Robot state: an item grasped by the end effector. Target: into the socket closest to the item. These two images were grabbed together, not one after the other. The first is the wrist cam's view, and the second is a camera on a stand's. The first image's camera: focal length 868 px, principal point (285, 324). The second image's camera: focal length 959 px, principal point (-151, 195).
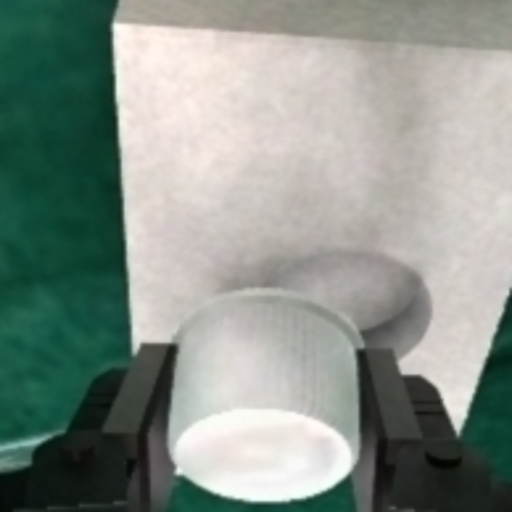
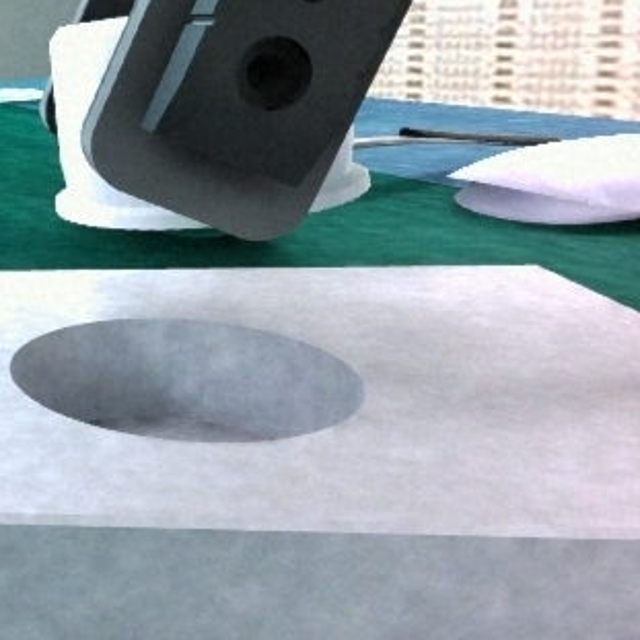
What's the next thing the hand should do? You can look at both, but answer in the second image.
Tilt the item's back end 6° right, pivoting on its leading end. Shift the item 3 mm left and 16 mm closer to the camera. Then slide it straight in.
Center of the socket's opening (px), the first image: (341, 316)
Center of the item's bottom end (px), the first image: (267, 352)
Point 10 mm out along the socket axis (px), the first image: (344, 353)
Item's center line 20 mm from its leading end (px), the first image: (263, 448)
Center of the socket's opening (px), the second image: (177, 369)
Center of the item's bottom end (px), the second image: (204, 194)
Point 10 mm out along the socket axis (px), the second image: (179, 280)
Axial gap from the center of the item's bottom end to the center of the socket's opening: 16 mm
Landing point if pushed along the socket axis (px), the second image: (202, 325)
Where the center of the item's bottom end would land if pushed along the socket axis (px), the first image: (268, 291)
